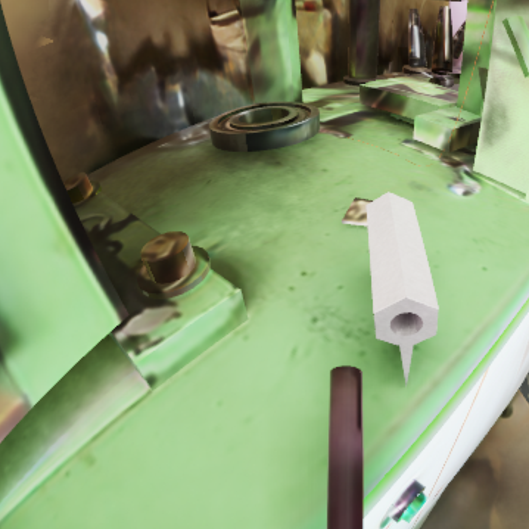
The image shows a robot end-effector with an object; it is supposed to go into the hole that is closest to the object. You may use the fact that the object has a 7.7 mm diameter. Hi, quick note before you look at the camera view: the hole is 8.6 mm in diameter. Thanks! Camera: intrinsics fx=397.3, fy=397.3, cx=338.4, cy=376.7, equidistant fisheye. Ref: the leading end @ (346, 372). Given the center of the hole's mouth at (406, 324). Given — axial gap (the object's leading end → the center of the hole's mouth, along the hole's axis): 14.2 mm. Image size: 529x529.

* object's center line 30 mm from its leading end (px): (345, 502)
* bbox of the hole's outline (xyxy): [389, 312, 423, 335]
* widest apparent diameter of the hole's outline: 34 px
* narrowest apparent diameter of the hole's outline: 23 px
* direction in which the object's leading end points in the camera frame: [0.01, -0.91, 0.42]
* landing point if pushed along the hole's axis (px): (346, 328)
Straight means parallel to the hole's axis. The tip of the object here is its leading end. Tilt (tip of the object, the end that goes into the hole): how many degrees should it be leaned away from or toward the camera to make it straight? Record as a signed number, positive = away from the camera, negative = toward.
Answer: 12°
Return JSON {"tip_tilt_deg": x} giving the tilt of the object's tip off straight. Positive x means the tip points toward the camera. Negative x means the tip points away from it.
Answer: {"tip_tilt_deg": 12}
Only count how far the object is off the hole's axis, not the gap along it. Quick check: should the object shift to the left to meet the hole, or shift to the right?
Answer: It should shift to the right.
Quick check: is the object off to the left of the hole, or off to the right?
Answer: It's off to the left.
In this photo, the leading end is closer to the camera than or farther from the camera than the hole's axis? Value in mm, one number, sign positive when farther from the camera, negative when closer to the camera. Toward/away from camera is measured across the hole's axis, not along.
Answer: 0
